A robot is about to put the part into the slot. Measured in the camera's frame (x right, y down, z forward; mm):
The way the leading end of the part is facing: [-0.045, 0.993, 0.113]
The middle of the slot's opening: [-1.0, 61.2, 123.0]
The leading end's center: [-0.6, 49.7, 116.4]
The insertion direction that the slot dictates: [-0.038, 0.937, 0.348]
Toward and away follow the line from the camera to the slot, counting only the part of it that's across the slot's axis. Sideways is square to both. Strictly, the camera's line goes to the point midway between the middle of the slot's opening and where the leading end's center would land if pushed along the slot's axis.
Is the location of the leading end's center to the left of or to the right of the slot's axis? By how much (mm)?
0.1 mm left
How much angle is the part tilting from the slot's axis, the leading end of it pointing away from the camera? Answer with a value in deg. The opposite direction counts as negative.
-14
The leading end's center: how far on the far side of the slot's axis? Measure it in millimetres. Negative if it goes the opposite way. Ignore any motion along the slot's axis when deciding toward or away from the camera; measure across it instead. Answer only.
-2.2
